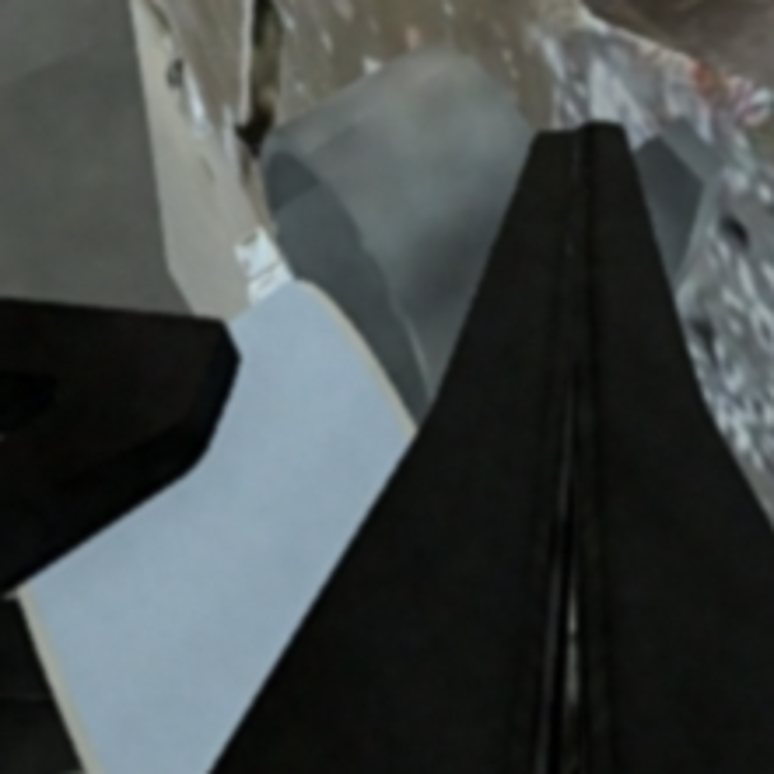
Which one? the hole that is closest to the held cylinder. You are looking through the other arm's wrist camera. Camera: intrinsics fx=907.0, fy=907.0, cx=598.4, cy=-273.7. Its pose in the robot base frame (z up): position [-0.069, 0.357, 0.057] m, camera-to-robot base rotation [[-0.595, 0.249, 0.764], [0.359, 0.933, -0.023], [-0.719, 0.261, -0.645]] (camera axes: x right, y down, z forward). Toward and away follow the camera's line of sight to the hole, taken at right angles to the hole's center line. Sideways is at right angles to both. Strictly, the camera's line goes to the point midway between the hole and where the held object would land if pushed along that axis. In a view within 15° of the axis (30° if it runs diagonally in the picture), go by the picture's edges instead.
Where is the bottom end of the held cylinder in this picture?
(373,410)
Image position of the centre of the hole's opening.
(337,290)
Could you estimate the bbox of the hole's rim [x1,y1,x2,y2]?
[267, 149, 421, 439]
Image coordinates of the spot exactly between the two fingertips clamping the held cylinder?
(284,553)
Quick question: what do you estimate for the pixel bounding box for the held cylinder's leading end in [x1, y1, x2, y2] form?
[295, 270, 466, 562]
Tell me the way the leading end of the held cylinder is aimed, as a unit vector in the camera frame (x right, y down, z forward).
[0.70, -0.32, 0.64]
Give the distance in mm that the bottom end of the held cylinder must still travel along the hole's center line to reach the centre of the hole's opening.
1.6 mm
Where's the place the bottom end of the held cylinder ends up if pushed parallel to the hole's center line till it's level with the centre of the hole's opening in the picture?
(385,400)
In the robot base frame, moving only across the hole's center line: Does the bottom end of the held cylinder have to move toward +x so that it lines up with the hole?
yes
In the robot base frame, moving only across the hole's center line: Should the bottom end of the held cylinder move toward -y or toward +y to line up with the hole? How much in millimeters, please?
-y, 12.6 mm
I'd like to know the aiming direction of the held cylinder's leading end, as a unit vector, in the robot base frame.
[-0.01, -0.06, -1.00]
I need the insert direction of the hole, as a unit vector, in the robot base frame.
[0.00, 0.00, -1.00]
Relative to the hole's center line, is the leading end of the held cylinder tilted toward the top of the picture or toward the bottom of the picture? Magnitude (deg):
up, 2.8°
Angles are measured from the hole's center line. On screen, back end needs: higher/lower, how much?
Higher, 2.8°
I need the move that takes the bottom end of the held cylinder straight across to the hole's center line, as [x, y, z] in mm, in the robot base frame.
[3.1, -12.6, 0.0]
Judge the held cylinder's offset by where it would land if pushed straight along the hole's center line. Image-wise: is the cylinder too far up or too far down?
Too far down
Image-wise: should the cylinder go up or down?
Up
